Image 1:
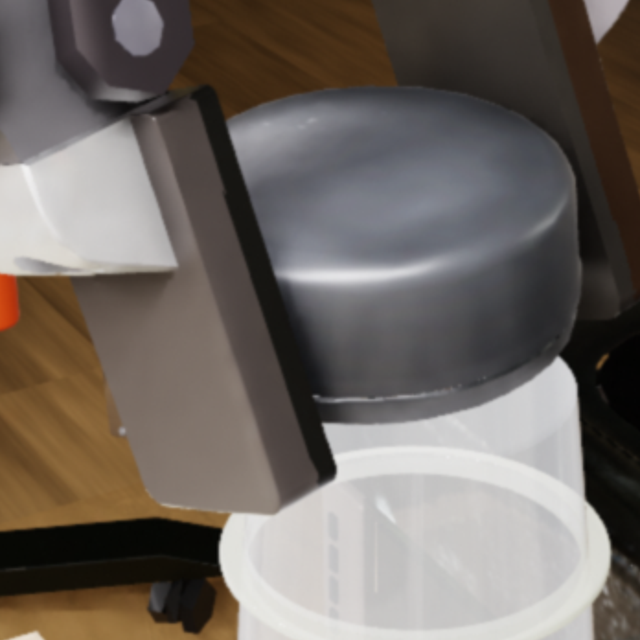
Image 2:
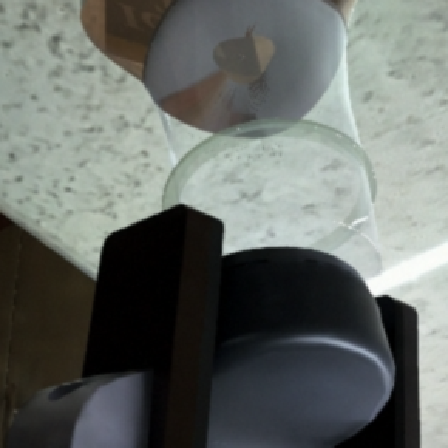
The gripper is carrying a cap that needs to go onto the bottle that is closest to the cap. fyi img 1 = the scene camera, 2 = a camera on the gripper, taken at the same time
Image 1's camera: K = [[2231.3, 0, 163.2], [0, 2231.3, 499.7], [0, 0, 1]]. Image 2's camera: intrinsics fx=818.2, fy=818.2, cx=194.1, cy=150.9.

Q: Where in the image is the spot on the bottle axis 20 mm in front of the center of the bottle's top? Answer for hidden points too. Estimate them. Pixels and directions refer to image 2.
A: (313, 392)
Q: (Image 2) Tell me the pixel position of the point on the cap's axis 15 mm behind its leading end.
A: (273, 405)
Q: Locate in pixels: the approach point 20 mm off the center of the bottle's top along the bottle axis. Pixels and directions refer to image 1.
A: (415, 190)
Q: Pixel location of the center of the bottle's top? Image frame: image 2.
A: (290, 284)
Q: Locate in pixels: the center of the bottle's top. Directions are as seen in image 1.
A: (415, 383)
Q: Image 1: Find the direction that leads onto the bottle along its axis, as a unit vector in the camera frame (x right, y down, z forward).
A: [0.06, 0.85, 0.52]
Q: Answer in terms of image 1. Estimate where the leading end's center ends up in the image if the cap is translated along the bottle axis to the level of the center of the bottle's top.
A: (370, 349)
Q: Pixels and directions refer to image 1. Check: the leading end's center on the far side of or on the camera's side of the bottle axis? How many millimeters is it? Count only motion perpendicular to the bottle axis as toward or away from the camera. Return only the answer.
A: Far side, 7 mm
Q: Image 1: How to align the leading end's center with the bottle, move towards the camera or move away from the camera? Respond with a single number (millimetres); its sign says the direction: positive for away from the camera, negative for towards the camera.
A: -7
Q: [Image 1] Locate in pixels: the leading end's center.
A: (370, 314)
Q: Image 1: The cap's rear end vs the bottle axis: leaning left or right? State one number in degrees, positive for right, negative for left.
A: -1
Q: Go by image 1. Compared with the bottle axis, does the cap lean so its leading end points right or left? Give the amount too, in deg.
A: Right, 1°
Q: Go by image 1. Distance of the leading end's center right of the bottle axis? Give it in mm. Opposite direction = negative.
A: -4
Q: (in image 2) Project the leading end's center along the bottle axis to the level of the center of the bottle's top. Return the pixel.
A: (250, 304)
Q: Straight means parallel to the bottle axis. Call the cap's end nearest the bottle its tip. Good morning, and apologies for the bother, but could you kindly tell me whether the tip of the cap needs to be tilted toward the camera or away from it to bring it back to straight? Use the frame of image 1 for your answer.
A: Toward
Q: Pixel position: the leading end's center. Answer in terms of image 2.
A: (253, 324)
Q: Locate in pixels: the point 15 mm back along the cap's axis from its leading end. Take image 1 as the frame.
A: (367, 177)
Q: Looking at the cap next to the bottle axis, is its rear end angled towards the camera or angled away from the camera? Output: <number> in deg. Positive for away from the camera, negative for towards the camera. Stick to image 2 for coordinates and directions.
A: 1
